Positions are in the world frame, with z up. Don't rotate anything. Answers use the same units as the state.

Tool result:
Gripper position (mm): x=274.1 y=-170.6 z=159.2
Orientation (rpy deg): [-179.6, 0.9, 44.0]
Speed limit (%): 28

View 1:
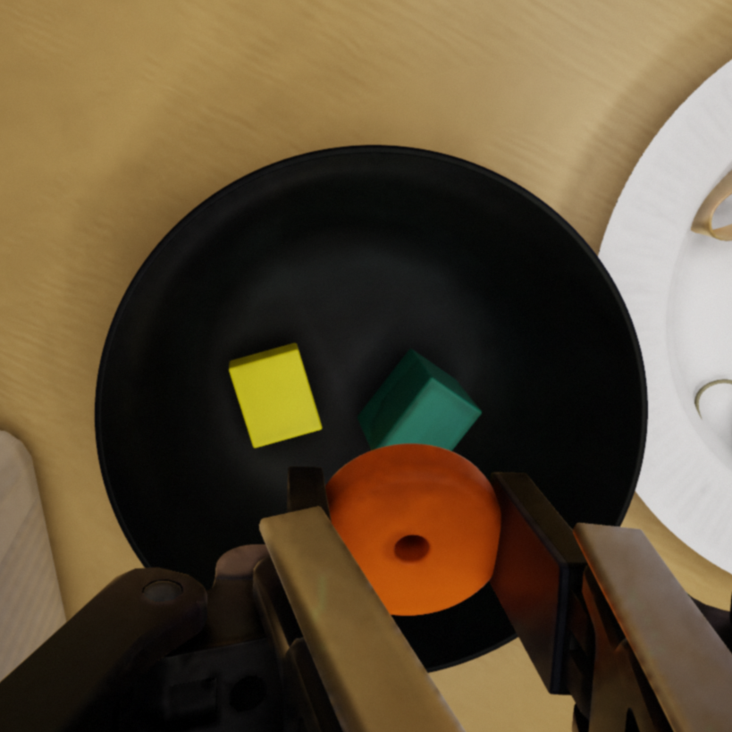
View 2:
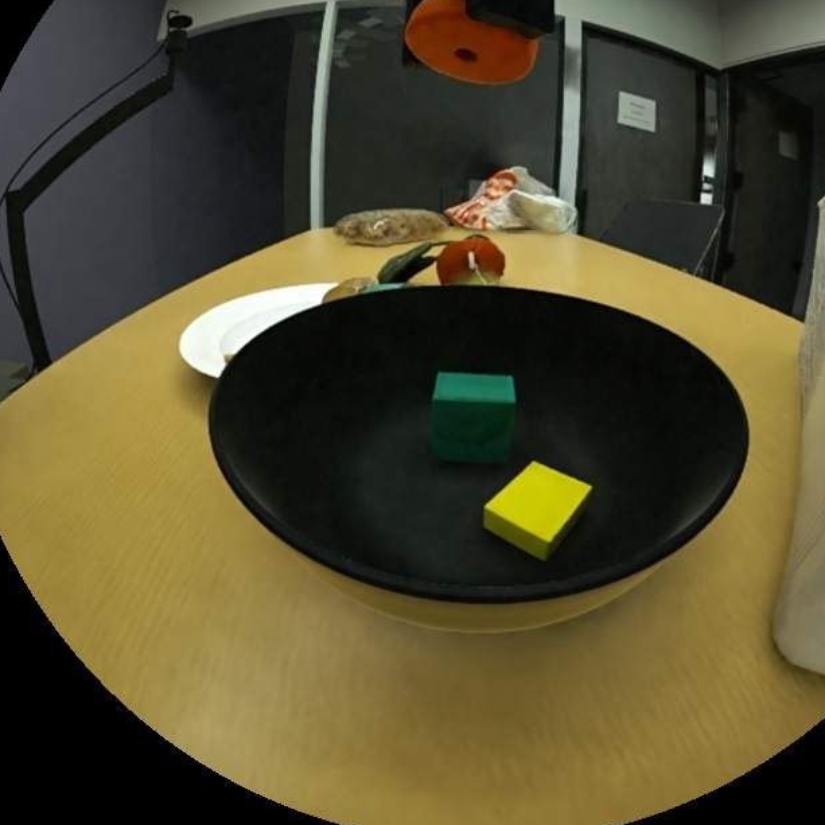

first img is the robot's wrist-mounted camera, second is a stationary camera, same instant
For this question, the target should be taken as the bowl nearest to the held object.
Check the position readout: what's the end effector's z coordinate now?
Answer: 159.2
